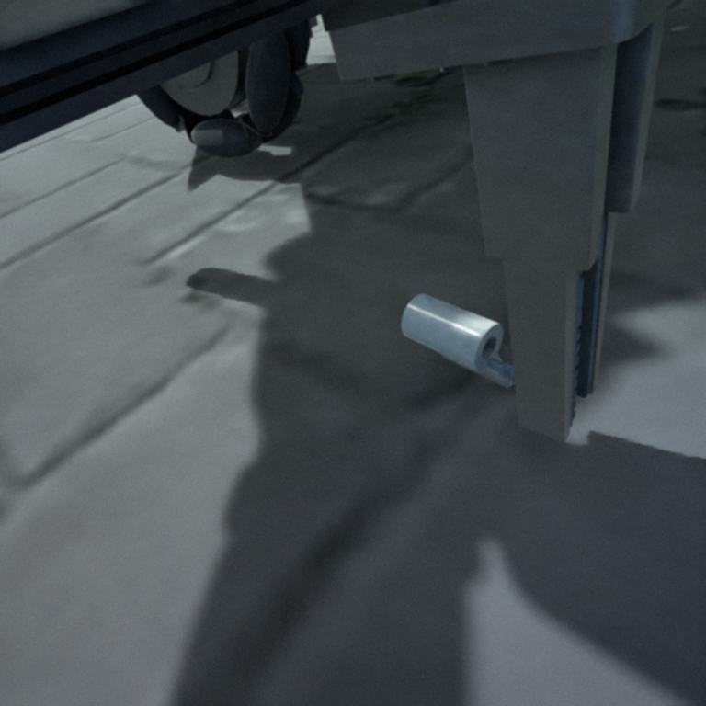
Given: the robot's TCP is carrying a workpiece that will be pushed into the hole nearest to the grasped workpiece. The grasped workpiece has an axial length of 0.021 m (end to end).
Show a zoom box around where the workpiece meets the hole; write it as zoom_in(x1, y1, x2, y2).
zoom_in(440, 310, 540, 410)
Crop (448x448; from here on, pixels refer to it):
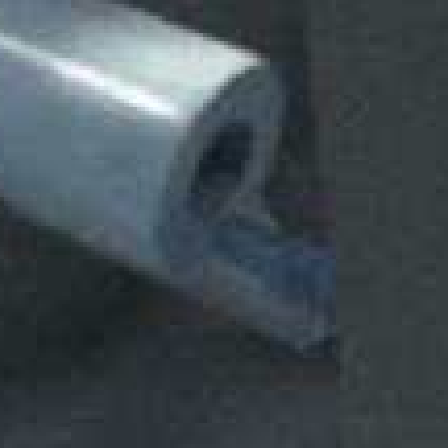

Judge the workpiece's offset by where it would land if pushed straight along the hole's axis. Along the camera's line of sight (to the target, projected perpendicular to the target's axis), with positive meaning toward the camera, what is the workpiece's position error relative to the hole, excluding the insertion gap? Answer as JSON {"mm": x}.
{"mm": -2}

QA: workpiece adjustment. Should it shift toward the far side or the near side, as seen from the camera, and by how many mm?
Near side, 2 mm

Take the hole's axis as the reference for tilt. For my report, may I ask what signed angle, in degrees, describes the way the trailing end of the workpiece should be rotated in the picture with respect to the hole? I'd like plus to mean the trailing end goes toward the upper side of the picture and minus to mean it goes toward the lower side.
+5°

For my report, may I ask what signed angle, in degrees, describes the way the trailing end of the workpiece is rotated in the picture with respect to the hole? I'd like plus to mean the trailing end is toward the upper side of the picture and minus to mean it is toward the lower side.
-5°
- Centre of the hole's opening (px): x=221, y=168
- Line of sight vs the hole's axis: 67 deg

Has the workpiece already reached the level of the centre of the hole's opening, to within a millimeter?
Yes
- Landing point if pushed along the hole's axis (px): x=206, y=223
